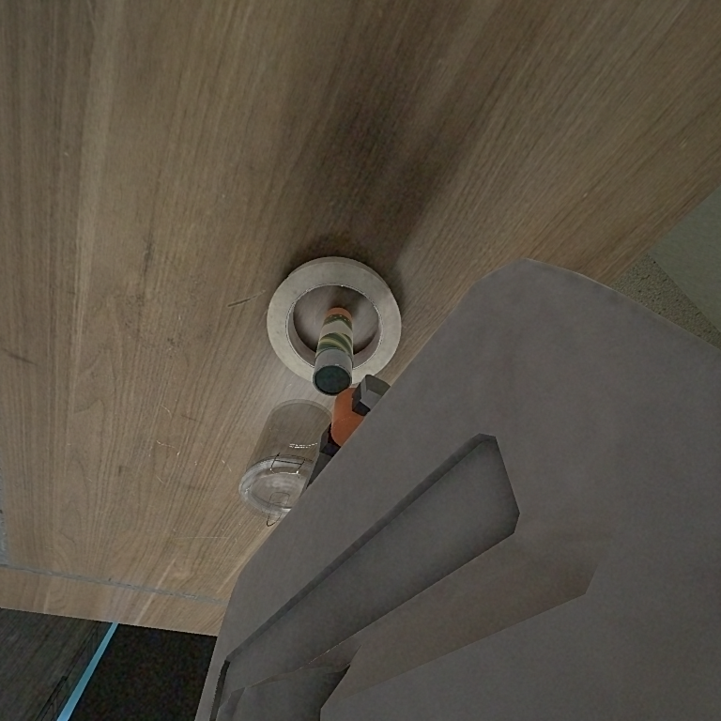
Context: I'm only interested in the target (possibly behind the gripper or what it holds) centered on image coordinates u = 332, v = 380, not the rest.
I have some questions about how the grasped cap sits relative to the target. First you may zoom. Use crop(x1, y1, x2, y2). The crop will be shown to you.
crop(270, 290, 420, 440)
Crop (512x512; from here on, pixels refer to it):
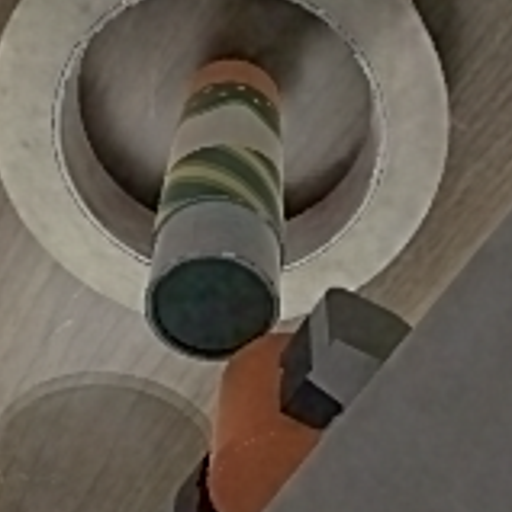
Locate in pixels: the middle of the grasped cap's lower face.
x=293, y=391
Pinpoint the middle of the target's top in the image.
x=212, y=309
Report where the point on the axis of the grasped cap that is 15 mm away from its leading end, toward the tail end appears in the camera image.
x=292, y=448
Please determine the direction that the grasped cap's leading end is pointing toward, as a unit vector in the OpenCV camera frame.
[0.00, -0.48, 0.88]
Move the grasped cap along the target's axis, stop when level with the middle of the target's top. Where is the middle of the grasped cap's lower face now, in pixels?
x=292, y=366
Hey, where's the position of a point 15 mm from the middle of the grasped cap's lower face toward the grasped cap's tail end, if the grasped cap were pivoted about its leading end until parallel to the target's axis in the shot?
x=295, y=451
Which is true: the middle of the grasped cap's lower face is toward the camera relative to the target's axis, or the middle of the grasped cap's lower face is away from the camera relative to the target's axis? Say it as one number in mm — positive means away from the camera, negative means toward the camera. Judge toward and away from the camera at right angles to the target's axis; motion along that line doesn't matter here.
+12.6
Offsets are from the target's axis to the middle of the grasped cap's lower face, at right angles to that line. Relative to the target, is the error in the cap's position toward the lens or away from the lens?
Away from the lens
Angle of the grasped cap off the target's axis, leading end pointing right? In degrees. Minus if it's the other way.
+2
